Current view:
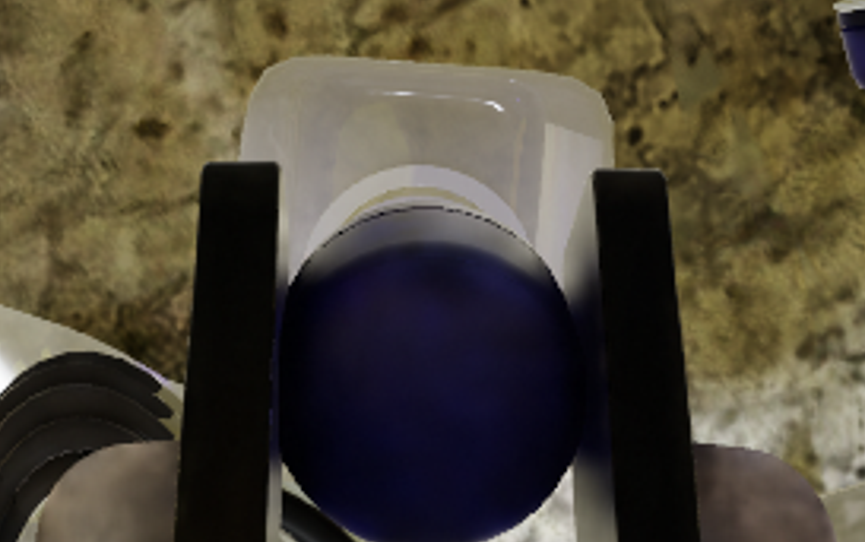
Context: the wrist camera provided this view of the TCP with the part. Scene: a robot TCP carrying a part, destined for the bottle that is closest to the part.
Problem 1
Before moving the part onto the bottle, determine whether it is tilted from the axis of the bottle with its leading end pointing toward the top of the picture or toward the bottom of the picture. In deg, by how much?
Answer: up, 9°
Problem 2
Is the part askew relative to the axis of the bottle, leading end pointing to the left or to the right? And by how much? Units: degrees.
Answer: left, 1°
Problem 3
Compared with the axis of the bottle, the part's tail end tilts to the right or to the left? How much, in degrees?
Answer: right, 1°
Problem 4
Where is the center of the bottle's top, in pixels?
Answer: (418, 304)
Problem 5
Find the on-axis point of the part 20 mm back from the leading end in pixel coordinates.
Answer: (429, 420)
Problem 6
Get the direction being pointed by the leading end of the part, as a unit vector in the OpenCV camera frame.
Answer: [0.00, -0.17, 0.99]
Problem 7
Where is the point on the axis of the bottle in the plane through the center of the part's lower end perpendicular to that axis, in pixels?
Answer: (420, 339)
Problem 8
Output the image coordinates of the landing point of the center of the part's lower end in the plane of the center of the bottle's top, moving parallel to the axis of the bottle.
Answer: (421, 306)
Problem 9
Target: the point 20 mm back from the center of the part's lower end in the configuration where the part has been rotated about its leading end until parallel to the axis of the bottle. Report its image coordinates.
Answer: (426, 388)
